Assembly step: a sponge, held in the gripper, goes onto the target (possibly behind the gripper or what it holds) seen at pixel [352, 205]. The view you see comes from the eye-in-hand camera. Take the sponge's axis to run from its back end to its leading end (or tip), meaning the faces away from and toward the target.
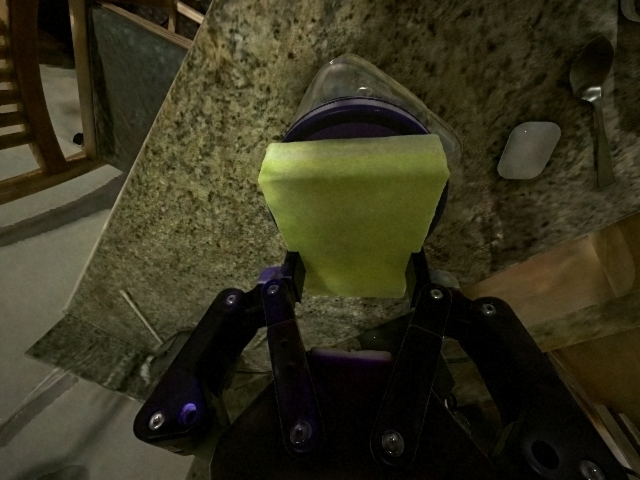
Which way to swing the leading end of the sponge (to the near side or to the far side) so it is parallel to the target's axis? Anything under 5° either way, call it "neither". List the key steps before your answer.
If it were straight, the sponge would be seen about 34° from end-on
It's seen about 53° from end-on
Its back end leans 53 - 34 = 19° to the far side, so its leading end points to the near side
So: far side

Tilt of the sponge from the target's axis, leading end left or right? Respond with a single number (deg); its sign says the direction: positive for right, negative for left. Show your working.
Leading end at [352, 225]
20 mm back along its center line: [352, 255]
If it were straight, that would be at [351, 246]
The difference has a component of 0.7 px right
At about 1.92 px/mm, that's 0.7 / 1.92 = 0.4 mm
Its back end leans asin(0.4 / 20) = 1° that way, so its leading end points left
So: -1

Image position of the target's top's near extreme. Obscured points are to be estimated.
[356, 107]

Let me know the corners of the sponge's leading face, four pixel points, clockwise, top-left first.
[265, 141], [442, 131], [400, 271], [309, 269]

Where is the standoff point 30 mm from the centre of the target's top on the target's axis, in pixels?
[351, 233]

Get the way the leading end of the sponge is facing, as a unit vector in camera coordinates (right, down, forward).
[0.08, -0.83, 0.55]

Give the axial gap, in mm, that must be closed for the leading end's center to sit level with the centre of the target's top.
19.9 mm

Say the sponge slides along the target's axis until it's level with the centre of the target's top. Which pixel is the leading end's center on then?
[353, 207]
